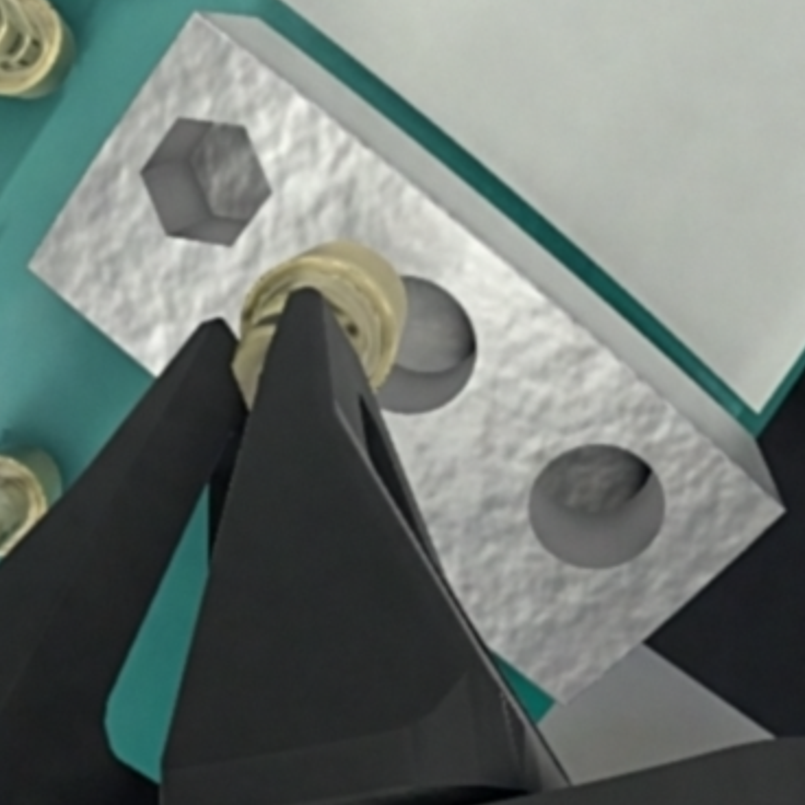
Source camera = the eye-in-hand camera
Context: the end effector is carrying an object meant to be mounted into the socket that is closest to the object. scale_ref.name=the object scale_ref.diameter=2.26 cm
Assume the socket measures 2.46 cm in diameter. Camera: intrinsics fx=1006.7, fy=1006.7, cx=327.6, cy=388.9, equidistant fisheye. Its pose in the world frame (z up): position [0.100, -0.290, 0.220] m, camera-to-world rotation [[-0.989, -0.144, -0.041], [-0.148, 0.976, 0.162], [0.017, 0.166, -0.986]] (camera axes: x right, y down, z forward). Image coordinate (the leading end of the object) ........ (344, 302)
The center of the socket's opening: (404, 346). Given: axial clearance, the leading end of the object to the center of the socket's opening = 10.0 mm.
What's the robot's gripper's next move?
Shift the object 8.1 mm right and 9.5 mm down in the image. Then slide it straight in.
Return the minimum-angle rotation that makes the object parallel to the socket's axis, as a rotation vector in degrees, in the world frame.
[1, 1, 0]
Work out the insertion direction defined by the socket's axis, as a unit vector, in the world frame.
[-0.22, -0.19, -0.96]
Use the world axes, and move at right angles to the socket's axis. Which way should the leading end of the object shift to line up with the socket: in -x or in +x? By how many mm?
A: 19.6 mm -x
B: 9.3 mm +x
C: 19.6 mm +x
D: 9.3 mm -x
D
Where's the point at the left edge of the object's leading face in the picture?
(282, 299)
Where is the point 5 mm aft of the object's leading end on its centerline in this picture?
(337, 310)
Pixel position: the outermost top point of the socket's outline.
(406, 274)
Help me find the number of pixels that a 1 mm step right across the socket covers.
5.9
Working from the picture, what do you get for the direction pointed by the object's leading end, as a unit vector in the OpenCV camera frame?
[0.22, -0.33, 0.92]
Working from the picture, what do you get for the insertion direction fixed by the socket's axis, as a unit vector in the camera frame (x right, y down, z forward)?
[0.23, -0.31, 0.92]
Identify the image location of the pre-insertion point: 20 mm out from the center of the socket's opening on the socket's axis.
(383, 383)
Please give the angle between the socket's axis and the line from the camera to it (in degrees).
18
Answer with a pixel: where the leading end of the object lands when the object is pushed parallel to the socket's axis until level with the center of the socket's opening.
(357, 288)
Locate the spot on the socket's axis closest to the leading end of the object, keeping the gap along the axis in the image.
(394, 363)
